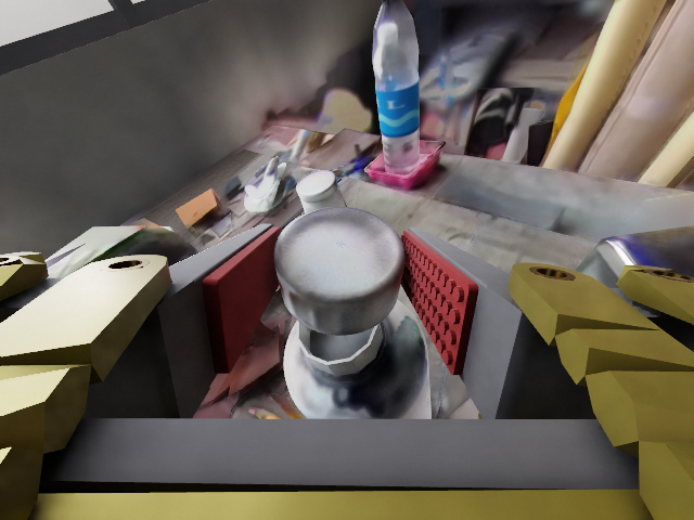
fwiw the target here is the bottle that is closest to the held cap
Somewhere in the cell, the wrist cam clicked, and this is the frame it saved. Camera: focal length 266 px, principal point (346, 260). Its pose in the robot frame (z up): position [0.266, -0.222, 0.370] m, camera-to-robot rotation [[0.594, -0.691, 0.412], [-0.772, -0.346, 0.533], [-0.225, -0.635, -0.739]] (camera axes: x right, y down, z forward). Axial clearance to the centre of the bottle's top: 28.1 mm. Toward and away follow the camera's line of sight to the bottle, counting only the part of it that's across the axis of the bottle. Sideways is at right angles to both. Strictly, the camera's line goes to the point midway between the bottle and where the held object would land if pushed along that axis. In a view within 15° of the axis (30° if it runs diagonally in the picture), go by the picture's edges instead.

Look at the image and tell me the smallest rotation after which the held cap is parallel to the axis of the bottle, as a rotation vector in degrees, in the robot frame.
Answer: [-12, -9, 0]

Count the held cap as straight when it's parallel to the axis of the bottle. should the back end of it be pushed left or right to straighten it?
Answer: left

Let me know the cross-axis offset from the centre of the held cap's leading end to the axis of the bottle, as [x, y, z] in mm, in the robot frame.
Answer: [-7.9, 5.8, 0.0]

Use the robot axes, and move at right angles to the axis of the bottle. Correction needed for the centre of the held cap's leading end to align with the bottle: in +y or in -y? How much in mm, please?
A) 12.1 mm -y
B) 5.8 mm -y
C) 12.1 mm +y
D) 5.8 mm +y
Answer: D

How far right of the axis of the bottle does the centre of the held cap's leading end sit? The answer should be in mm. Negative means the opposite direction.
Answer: 9.7

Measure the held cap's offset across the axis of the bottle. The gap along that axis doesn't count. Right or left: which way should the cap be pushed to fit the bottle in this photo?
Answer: It should be pushed to the left.

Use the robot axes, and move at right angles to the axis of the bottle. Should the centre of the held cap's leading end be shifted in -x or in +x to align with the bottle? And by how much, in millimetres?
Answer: 7.9 mm -x

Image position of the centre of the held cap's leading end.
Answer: (340, 281)

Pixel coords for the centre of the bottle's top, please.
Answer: (335, 321)

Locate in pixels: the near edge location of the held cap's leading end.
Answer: (365, 332)

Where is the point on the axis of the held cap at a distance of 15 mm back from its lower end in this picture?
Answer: (341, 258)

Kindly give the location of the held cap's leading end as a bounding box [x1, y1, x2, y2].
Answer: [281, 240, 398, 336]

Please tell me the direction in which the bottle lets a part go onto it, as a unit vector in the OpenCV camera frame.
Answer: [0.23, 0.64, 0.74]

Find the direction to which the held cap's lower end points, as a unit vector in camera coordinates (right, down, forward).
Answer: [-0.03, 0.65, 0.76]

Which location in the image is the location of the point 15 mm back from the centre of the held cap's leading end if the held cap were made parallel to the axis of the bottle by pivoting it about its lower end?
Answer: (330, 258)

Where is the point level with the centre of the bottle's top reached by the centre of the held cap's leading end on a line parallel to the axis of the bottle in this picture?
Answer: (354, 314)

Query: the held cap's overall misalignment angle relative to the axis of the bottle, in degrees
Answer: 15
